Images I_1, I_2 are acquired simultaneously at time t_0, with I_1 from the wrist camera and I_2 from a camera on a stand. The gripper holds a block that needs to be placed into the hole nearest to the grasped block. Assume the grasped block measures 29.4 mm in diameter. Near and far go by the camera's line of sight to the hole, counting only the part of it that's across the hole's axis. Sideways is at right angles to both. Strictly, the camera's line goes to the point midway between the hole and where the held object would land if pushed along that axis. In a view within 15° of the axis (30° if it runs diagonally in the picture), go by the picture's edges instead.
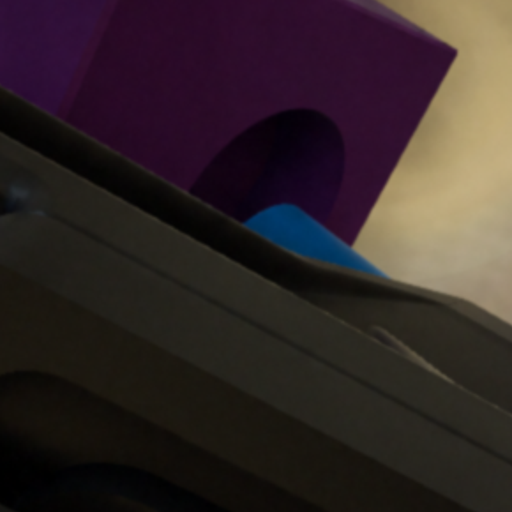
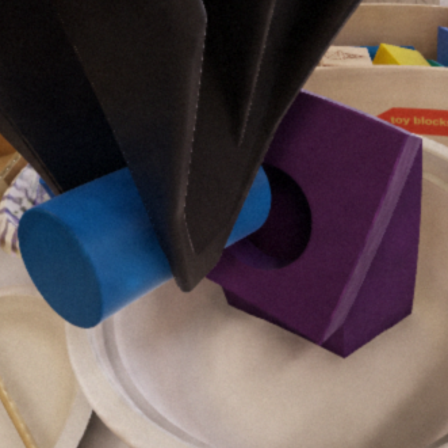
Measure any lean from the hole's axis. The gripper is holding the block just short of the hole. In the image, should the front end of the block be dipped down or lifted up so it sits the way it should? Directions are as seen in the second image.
down

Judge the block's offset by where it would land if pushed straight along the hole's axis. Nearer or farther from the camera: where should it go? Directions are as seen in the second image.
nearer

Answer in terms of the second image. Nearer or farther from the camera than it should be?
farther

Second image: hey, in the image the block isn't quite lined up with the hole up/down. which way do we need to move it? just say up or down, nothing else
down

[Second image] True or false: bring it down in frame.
True

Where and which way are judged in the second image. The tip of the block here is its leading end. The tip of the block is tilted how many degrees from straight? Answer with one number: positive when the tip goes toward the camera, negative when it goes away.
+10°
